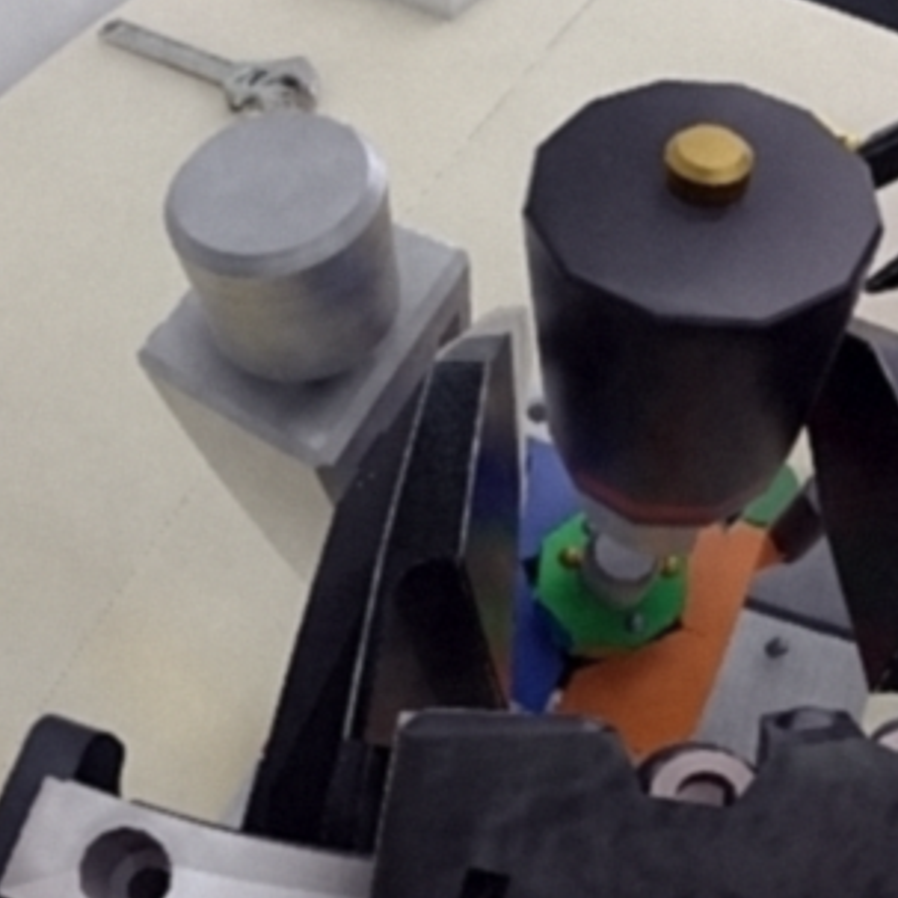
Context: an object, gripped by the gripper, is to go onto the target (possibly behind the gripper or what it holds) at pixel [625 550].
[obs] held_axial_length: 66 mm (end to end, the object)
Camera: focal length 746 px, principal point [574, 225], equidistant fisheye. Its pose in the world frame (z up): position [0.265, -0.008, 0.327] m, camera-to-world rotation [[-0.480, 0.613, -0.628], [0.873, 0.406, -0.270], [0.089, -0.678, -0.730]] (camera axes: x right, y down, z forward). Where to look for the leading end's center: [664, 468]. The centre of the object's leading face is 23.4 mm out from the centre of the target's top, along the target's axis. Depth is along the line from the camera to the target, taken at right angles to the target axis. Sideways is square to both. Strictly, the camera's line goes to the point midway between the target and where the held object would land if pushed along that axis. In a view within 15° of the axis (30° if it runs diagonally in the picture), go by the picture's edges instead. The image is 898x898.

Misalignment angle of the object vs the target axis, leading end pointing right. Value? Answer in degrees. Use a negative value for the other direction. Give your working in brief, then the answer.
Leading end at [664, 468]
50 mm back along its center line: [695, 262]
If it were straight, that would be at [751, 271]
The difference has a component of 54.7 px left
At about 9.4 px/mm, that's 54.7 / 9.4 = 5.8 mm
Its back end leans asin(5.8 / 50) = 7° that way, so its leading end points right
Answer: 7

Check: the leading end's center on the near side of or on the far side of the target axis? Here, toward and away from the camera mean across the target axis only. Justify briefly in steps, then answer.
Leading end at [664, 468], target at [625, 550]
Gap along the axis ≈ 23.4 mm
Pushed straight on, it lands at [640, 519]
Its miss has a component of 34.7 px to the far side
Scale that way ≈ 4.98 px/mm
Offset = 34.7 / 4.98 = 7.0 mm
Answer: Far side

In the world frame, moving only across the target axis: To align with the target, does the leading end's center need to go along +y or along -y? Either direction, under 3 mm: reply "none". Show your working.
Move right ≈ 0.1 mm, along [-0.05, 1.00, 0.00]
Move to the far side ≈ -7.0 mm, along [-1.00, -0.05, 0.00]
y: 0.1 × 1.0 + -7.0 × -0.05 = 0.5 mm
Answer: none

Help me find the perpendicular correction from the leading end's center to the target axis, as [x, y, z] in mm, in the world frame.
[7.0, 0.4, 0.0]

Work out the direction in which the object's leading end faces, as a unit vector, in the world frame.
[-0.04, 0.11, -0.99]

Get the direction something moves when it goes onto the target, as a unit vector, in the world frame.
[0.00, 0.00, -1.00]

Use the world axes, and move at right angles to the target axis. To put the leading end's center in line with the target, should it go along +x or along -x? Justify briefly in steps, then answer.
Move right ≈ 0.1 mm, along [-0.05, 1.00, 0.00]
Move to the far side ≈ -7.0 mm, along [-1.00, -0.05, 0.00]
x: 0.1 × -0.05 + -7.0 × -1.0 = 7.0 mm
Answer: +x
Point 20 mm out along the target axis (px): [644, 512]
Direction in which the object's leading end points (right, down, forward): [0.03, 0.70, 0.72]
